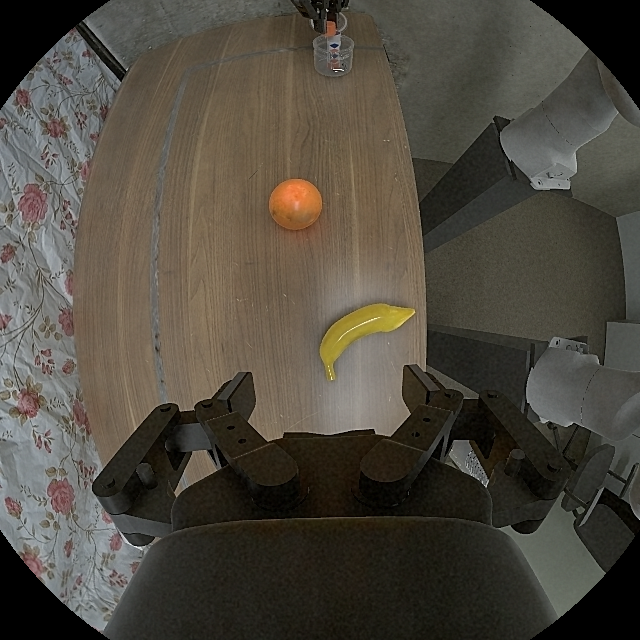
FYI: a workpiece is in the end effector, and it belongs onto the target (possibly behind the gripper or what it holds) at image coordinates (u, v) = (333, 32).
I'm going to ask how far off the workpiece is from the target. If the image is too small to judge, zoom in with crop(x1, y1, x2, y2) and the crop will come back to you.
crop(260, 0, 360, 100)
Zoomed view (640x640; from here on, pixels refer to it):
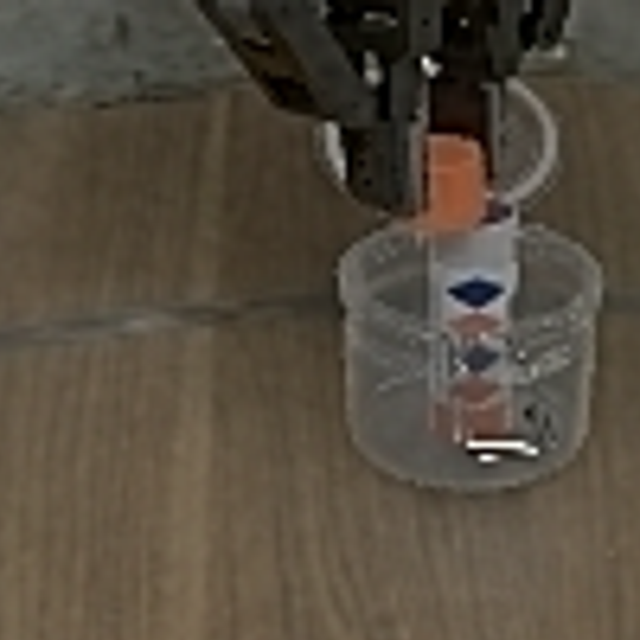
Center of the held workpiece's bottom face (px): (437, 213)
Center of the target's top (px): (473, 209)
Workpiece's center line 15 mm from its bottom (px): (435, 175)
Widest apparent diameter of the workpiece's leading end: 95 px
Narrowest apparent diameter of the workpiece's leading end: 37 px
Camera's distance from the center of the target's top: 60.4 cm
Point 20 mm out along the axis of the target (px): (474, 160)
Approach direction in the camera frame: [0.02, -0.04, 1.00]
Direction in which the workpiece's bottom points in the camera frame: [0.07, -0.02, 1.00]
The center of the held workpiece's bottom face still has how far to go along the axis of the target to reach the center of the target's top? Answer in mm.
Unclear at this size: probably 0 to 27 mm. A closer look would help.
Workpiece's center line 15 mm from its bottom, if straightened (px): (437, 175)
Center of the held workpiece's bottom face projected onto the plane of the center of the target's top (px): (437, 226)
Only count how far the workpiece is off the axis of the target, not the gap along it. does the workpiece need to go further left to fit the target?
no
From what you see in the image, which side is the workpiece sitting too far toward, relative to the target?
The left
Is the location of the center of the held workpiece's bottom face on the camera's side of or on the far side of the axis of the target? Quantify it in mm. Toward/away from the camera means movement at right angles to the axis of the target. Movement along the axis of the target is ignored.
Hard to tell from this view: probably between 19.0 mm to the camera's side and 0.0 mm. I'd look again from closer, or from another side.
